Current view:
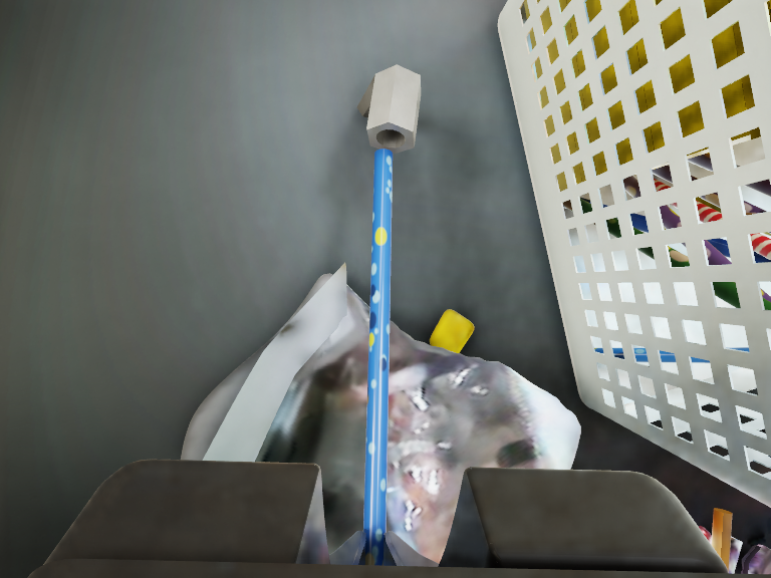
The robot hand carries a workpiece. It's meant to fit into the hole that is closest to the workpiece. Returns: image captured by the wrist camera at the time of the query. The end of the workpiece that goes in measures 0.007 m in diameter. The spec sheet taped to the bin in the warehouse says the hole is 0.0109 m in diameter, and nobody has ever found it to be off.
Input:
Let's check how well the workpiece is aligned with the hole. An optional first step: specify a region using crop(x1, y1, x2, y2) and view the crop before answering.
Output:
crop(330, 120, 450, 240)
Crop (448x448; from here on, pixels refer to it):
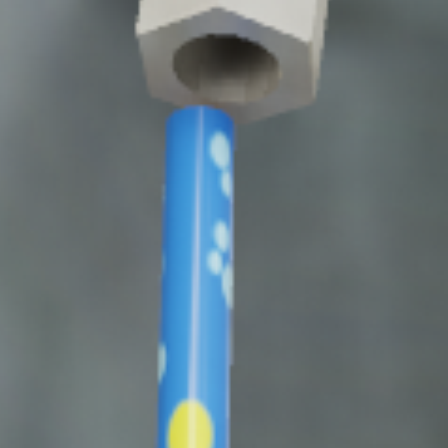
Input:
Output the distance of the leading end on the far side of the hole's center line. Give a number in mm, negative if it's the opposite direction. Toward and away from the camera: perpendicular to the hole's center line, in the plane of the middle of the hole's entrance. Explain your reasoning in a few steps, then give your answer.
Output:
Leading end at [200, 123], hole at [227, 69]
Gap along the axis ≈ 0.5 mm
Pushed straight in, it lands at [200, 119]
Its miss has a component of 53.0 px away from the camera
Scale that way ≈ 5.95 px/mm
Offset = 53.0 / 5.95 = 8.9 mm
Answer: 8.9
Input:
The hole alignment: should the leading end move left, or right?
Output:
Right
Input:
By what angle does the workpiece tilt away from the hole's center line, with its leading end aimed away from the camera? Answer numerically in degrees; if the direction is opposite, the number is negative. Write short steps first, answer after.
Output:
Leading end at [200, 123]
30 mm back along its center line: [193, 395]
If it were straight, that would be at [161, 389]
The difference has a component of 2.6 px away from the camera
At about 4.49 px/mm, that's 2.6 / 4.49 = 0.6 mm
Its rear end leans asin(0.6 / 30) = 1° that way, so its leading end points towards the camera
Answer: -1
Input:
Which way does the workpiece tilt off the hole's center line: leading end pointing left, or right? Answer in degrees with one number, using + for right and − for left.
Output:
-6
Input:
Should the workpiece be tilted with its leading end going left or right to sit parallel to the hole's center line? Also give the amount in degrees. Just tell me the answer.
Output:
Right, 6°
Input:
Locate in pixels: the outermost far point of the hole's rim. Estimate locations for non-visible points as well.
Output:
[222, 102]
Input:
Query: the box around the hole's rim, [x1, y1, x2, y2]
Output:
[171, 34, 282, 103]
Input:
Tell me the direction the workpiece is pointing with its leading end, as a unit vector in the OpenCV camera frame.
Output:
[0.02, -0.96, 0.29]
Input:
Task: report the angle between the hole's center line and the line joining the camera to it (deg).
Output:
55°
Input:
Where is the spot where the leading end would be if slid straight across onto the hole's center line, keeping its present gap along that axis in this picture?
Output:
[226, 74]
